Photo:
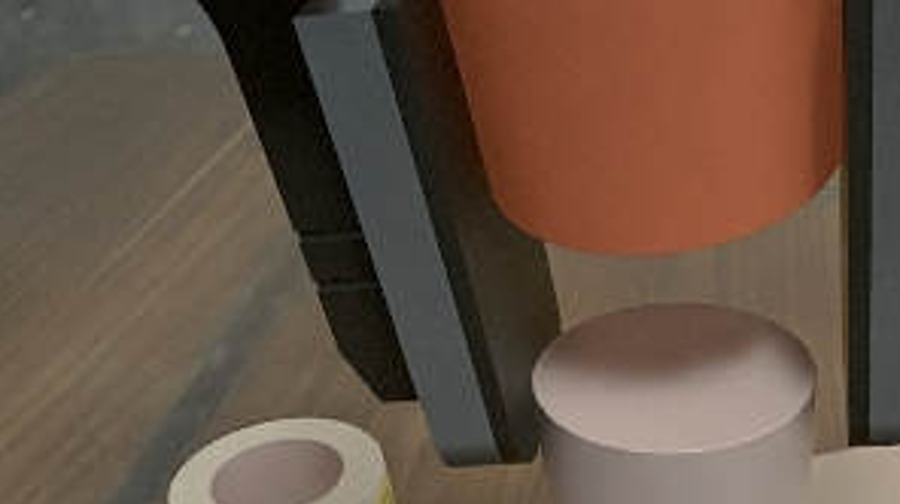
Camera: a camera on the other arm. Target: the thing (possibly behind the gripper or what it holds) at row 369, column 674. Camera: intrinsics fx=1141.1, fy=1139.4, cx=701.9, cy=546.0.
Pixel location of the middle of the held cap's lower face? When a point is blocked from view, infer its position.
(665, 152)
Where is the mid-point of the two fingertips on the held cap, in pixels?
(685, 331)
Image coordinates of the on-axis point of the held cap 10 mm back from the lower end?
(647, 21)
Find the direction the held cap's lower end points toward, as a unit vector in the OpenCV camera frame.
[0.10, 0.65, 0.75]
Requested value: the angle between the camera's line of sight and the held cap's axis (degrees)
60°
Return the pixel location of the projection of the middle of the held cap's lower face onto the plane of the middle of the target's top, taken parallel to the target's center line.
(673, 350)
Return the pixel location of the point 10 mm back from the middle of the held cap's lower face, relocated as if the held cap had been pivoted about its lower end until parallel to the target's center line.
(660, 12)
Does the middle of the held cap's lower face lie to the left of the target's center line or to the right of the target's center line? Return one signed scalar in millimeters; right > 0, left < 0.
-0.1
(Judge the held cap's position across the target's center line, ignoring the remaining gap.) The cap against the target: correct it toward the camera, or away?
toward the camera
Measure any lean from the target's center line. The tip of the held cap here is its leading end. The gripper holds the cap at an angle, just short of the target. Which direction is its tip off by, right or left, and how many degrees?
Right, 5 degrees
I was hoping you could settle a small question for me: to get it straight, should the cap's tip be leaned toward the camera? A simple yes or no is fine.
Yes
